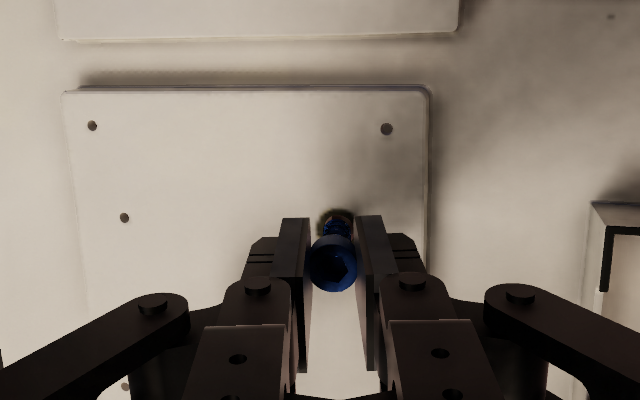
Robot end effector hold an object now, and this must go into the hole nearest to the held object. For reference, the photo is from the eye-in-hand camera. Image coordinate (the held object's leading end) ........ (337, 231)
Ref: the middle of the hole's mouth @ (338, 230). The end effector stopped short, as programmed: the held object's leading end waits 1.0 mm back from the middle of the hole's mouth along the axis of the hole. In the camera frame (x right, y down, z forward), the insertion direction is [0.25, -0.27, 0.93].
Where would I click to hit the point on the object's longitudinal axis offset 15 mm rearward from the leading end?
(334, 249)
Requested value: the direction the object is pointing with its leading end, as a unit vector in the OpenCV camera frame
[0.06, -0.27, 0.96]
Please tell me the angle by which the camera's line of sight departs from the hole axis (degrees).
22°
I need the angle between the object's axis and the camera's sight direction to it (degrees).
19°
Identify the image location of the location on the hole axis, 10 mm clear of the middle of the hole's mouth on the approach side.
(330, 242)
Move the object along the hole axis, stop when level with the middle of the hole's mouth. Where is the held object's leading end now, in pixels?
(337, 230)
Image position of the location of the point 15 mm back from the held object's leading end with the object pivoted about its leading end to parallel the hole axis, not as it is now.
(324, 249)
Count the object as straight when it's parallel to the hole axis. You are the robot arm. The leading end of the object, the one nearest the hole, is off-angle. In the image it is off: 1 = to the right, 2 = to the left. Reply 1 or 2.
2
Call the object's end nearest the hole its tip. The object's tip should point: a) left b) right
b
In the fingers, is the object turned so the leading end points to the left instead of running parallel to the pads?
No
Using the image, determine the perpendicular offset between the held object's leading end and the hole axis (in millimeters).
0 mm
